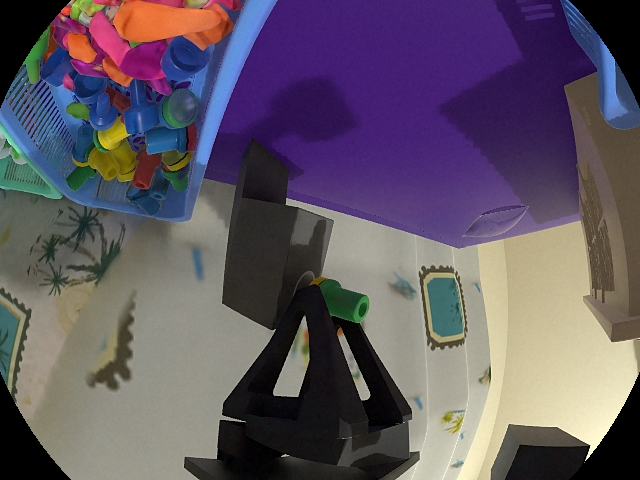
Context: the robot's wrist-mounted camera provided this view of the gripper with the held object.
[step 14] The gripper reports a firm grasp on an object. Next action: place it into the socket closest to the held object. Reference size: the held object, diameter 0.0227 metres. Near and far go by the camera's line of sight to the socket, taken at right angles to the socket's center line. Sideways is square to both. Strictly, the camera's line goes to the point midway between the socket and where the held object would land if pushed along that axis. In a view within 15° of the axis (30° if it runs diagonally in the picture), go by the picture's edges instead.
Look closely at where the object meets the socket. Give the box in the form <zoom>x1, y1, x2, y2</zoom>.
<zoom>270, 210, 410, 350</zoom>
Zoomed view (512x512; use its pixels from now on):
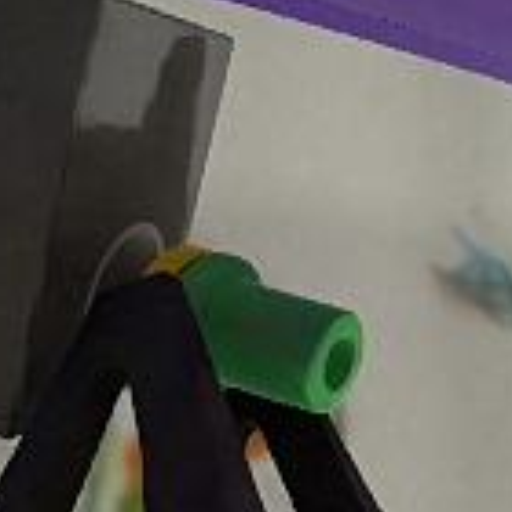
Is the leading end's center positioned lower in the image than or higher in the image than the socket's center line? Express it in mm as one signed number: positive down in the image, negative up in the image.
-0.1
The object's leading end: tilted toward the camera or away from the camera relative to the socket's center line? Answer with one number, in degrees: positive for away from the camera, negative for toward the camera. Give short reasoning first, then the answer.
If it were straight, the object would be seen about 68° from end-on
It's seen about 52° from end-on
Its rear end leans 68 - 52 = 16° toward the camera, so its leading end points away from the camera
Answer: +16
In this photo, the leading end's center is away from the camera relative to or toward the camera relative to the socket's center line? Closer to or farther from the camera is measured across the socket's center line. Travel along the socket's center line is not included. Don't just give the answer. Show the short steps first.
Leading end at [173, 312], socket at [125, 295]
Gap along the axis ≈ 11.8 mm
Pushed straight in, it lands at [111, 289]
Its miss has a component of 15.4 px toward the camera
Scale that way ≈ 2.55 px/mm
Offset = 15.4 / 2.55 = 6.0 mm
Answer: Toward
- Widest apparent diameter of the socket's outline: 134 px
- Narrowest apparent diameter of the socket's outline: 57 px
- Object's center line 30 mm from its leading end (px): [332, 361]
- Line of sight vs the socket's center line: 65°
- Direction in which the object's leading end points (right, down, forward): [-0.75, -0.10, 0.65]
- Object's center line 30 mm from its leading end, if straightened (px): [348, 371]
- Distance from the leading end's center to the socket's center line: 6.0 mm
